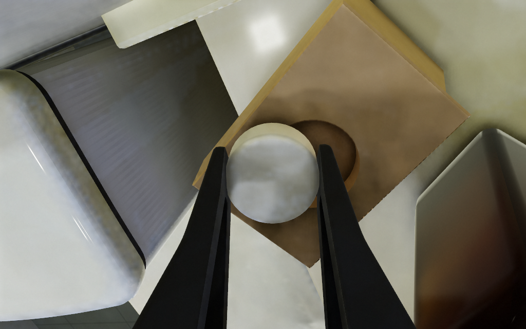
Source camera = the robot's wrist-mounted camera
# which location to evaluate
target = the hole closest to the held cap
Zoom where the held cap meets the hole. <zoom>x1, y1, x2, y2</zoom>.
<zoom>70, 40, 340, 310</zoom>
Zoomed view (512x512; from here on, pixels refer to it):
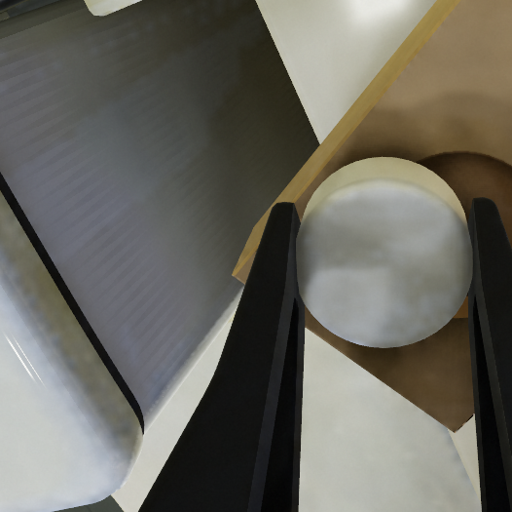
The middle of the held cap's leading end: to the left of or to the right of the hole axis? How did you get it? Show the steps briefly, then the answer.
Leading end at [384, 239], hole at [457, 238]
Gap along the axis ≈ 6.4 mm
Pushed straight in, it lands at [385, 225]
Its miss has a component of 72.1 px to the left
Scale that way ≈ 5.3 px/mm
Offset = 72.1 / 5.3 = 13.6 mm
=> left
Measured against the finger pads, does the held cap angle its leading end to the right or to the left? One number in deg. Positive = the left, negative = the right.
0
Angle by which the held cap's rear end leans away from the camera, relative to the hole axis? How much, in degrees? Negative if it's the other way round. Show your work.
Leading end at [384, 239]
10 mm back along its center line: [383, 257]
If it were straight, that would be at [382, 262]
The difference has a component of 4.5 px nearer to the camera
At about 5.34 px/mm, that's 4.5 / 5.34 = 0.8 mm
Its rear end leans asin(0.8 / 10) = 5° that way, so its leading end points further from the camera
=> -5
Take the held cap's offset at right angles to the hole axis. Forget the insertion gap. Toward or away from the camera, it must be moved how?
Away from the camera
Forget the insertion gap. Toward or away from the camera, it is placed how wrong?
Too much toward the camera
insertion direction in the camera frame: [0.05, -0.39, 0.92]
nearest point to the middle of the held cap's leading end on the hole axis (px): [459, 252]
